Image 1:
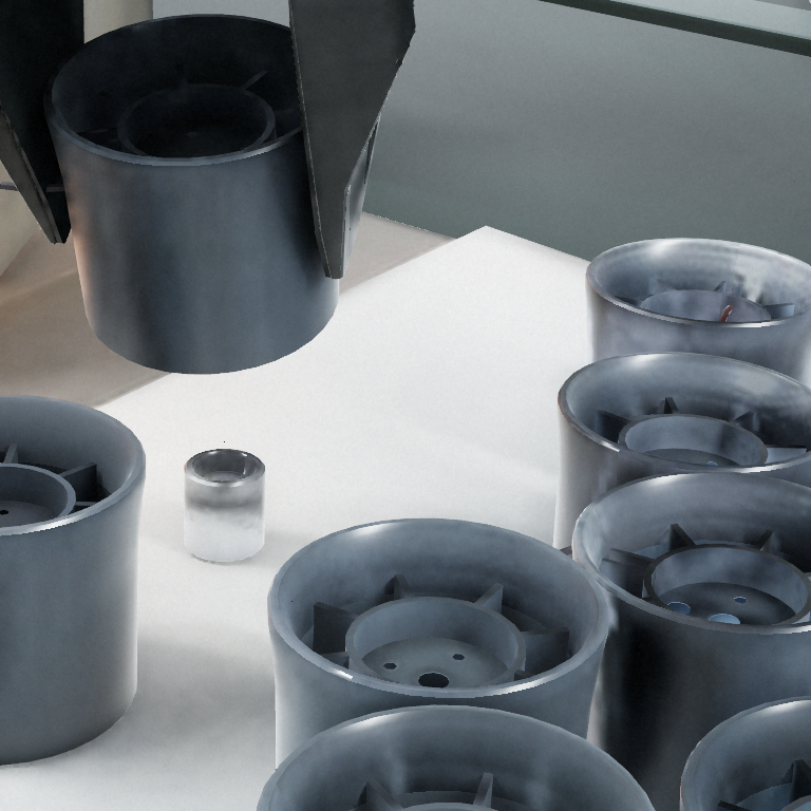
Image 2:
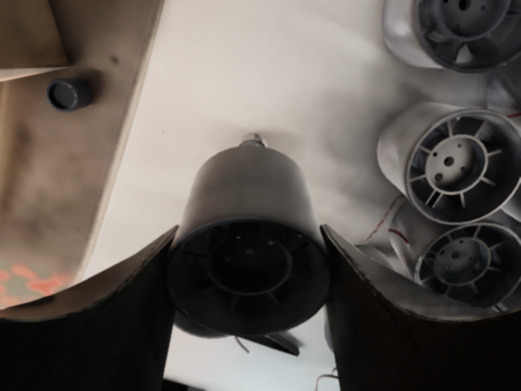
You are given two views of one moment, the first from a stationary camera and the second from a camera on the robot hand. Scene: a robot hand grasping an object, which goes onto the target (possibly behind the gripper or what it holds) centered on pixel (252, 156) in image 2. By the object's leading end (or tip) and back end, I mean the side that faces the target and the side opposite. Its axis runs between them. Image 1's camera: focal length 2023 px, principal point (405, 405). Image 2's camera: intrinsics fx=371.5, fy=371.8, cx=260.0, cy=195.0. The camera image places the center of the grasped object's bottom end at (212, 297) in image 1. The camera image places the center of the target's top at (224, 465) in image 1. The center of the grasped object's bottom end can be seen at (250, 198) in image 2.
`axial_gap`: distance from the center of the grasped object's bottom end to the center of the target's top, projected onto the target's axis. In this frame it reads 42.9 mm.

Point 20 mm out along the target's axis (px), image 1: (225, 382)
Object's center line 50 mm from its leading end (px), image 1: (192, 84)
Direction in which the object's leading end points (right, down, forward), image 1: [0.02, 0.78, 0.63]
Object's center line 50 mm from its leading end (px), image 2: (248, 284)
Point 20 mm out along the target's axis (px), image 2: (251, 166)
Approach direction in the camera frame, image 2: [-0.01, -0.35, 0.94]
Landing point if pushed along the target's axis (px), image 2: (251, 170)
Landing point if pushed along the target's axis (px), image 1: (212, 481)
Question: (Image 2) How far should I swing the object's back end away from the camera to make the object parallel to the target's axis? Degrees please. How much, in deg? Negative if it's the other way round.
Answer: -14
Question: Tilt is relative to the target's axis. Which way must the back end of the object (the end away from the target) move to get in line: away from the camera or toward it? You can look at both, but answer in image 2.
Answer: Toward it
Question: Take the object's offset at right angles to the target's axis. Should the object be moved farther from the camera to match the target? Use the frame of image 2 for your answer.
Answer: No
